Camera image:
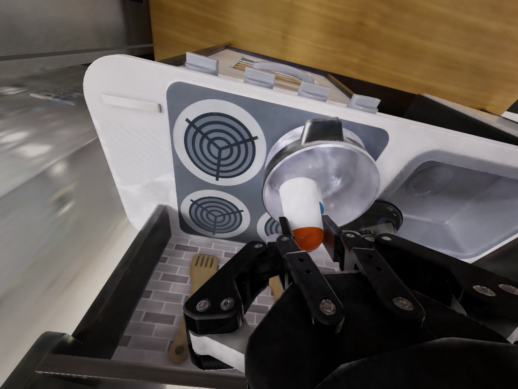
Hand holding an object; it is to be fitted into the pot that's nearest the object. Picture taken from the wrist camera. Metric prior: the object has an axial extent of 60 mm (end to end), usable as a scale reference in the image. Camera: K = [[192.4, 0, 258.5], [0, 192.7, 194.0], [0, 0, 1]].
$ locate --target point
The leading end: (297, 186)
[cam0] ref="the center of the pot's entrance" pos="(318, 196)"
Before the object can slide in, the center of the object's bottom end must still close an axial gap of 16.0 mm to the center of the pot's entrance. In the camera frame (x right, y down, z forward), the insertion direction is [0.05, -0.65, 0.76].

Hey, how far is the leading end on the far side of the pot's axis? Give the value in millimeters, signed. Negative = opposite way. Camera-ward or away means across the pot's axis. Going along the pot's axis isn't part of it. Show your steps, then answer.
Leading end at (297, 186), pot at (318, 196)
Gap along the axis ≈ 16.0 mm
Pushed straight in, it lands at (295, 176)
Its miss has a component of 24.1 px towards the camera
Scale that way ≈ 0.74 px/mm
Offset = 24.1 / 0.74 = 32.6 mm
=> -32.6

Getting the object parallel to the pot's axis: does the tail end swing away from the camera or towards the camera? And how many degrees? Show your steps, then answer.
If it were straight, the object would be seen about 39° from end-on
It's seen about 58° from end-on
Its tail end leans 58 - 39 = 19° away from the camera, so its leading end points towards the camera
=> 19° towards
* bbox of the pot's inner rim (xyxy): [265, 147, 377, 230]
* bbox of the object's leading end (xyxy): [279, 176, 315, 195]
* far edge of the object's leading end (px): (299, 194)
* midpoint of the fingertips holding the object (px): (302, 226)
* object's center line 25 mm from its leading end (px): (301, 210)
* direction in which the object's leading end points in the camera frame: [-0.04, -0.86, 0.51]
